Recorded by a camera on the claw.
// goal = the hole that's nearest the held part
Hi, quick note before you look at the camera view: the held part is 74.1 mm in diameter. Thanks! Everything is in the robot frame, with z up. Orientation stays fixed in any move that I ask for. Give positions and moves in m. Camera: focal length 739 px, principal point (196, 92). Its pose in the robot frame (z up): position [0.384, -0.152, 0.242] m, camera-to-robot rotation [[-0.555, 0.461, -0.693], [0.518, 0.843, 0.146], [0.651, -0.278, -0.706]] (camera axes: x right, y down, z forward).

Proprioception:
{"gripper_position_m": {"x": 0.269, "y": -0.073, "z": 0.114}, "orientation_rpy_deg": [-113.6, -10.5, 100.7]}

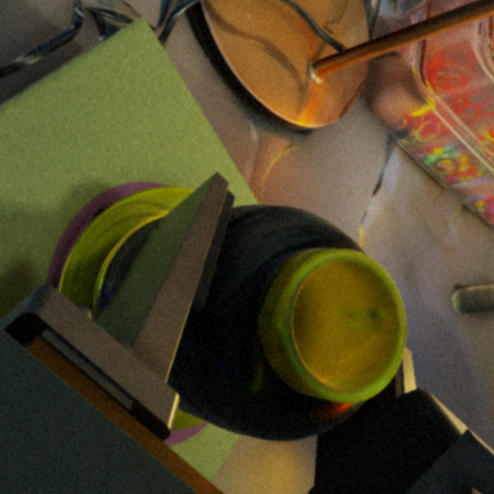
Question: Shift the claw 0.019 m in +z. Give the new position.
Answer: {"x": 0.269, "y": -0.073, "z": 0.133}
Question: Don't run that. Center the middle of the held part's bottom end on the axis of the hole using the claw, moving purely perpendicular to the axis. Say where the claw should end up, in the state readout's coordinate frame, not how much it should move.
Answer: {"x": 0.267, "y": -0.071, "z": 0.114}
